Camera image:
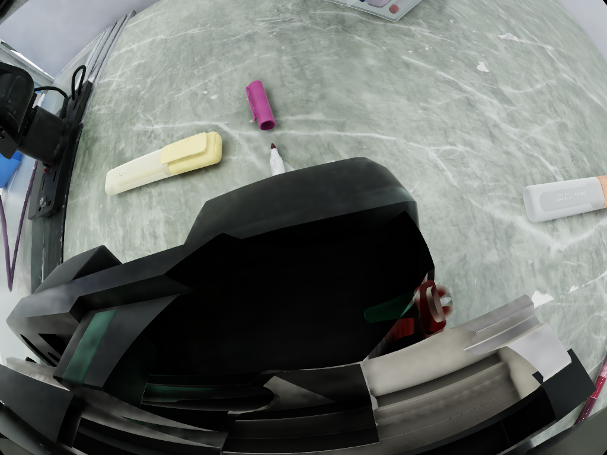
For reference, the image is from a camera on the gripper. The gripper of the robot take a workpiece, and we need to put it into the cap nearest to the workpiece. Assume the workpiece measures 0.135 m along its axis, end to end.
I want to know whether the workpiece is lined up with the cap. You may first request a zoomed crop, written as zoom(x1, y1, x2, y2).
zoom(220, 100, 320, 200)
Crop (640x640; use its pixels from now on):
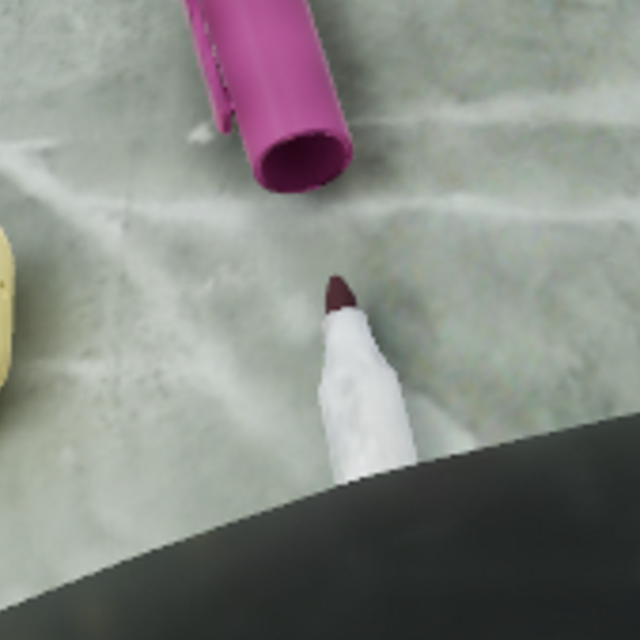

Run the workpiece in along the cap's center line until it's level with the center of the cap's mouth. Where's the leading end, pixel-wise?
(304, 180)

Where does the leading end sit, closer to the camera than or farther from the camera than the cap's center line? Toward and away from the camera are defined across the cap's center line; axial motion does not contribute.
Farther

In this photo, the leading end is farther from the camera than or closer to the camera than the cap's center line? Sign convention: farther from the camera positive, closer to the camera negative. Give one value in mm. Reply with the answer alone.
3

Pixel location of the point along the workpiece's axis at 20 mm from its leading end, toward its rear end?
(369, 439)

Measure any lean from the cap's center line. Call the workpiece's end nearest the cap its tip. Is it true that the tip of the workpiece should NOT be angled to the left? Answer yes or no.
no

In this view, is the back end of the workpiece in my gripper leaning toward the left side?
Yes

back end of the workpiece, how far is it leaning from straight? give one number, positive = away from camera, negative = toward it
-3°

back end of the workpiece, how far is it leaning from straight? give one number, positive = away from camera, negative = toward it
-3°

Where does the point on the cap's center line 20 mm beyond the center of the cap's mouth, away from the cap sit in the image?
(351, 315)

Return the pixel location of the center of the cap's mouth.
(303, 162)

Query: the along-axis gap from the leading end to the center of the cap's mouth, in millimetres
13 mm

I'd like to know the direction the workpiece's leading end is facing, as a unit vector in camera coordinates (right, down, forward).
[-0.22, -0.93, 0.28]

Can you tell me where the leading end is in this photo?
(335, 276)
